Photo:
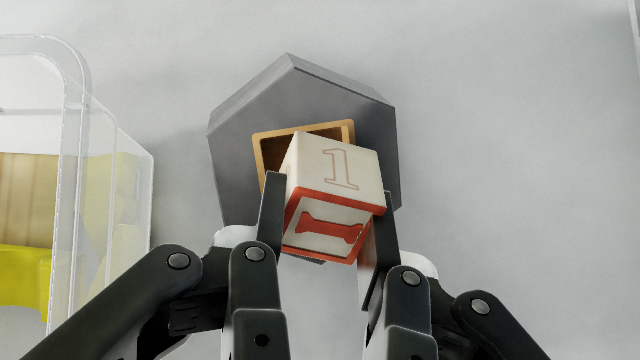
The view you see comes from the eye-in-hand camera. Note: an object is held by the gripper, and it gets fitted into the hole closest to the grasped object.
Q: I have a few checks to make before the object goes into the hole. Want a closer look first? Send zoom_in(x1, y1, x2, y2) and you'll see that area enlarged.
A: zoom_in(210, 40, 420, 250)
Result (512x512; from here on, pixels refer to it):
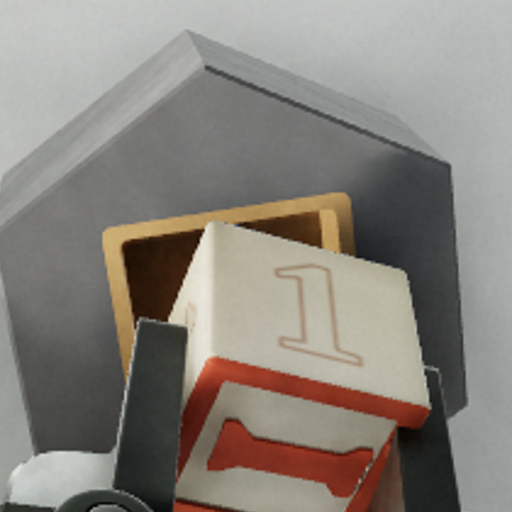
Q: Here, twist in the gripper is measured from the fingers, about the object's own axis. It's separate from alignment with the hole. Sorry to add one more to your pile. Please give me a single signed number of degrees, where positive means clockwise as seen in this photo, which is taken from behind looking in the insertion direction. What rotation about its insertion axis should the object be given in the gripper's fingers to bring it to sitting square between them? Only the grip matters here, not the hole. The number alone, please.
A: -7
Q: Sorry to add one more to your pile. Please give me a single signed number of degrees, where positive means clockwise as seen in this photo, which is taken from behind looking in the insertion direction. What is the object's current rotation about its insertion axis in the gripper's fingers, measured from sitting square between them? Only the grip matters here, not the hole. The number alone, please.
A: 7
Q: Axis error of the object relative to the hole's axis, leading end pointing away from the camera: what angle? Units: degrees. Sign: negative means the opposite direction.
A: -18
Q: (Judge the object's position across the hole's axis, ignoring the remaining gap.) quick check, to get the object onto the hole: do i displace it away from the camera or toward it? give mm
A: away from the camera, 3.1 mm
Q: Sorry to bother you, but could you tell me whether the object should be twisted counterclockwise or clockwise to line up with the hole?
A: Counterclockwise
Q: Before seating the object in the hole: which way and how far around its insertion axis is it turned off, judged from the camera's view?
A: clockwise 25°
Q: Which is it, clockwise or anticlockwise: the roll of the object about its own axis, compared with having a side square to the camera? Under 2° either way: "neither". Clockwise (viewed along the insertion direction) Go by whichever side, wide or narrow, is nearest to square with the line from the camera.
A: Clockwise
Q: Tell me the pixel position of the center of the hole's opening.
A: (240,325)
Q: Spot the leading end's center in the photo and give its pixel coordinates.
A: (274,318)
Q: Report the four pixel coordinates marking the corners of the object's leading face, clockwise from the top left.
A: (206,214), (408,268), (334,409), (148,365)
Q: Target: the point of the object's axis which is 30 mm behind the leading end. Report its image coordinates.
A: (281,465)
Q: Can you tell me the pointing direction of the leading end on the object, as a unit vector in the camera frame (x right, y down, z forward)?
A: [-0.03, -0.66, 0.75]
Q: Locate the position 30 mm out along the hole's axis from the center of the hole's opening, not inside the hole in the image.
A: (265,402)
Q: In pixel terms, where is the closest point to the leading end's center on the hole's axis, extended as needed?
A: (247,348)
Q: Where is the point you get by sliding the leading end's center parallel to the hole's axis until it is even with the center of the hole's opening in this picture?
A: (266,297)
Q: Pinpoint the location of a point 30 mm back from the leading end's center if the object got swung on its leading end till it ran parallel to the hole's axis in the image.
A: (306,398)
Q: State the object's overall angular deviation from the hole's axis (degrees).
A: 21°
